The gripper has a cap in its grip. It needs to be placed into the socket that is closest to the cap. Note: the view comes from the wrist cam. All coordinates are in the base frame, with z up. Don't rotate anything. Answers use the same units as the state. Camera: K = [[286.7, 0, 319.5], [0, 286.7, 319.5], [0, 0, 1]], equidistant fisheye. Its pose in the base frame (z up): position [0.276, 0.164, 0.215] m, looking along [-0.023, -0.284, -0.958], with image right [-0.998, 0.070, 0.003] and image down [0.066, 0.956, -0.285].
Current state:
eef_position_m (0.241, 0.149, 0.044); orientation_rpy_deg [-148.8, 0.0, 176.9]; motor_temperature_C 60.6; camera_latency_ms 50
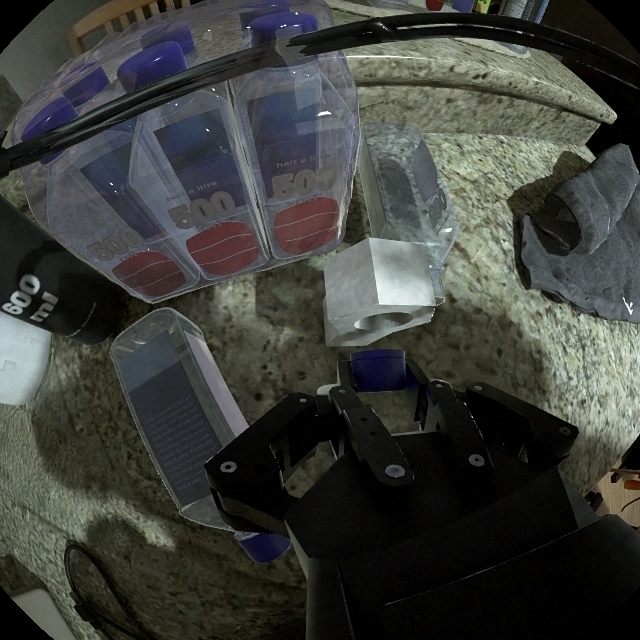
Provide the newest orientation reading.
[-148.8, 0.0, 176.9]
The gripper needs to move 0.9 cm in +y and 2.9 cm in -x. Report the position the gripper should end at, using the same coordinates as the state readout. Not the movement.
(0.212, 0.158, 0.044)
